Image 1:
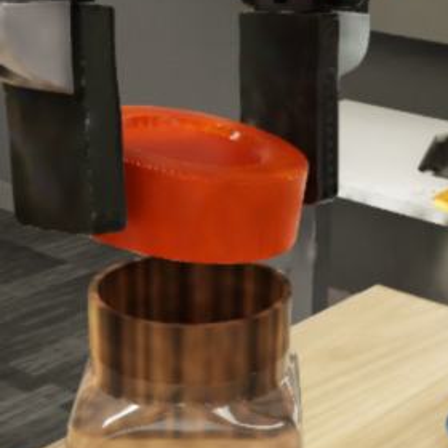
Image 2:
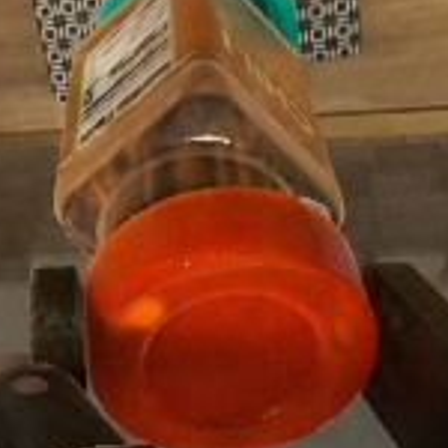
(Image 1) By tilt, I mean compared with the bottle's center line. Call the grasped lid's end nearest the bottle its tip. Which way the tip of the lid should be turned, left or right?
It should be turned to the right.

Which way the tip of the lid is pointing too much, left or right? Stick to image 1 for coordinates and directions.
It points too much to the left.

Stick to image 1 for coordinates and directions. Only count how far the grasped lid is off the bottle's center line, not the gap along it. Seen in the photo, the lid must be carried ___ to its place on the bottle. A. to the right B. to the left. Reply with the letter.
A

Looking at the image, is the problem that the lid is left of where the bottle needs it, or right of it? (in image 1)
It's left of it.

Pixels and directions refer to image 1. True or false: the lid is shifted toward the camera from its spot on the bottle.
False

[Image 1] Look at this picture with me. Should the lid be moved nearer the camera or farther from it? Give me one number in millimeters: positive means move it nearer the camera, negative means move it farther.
+5 mm
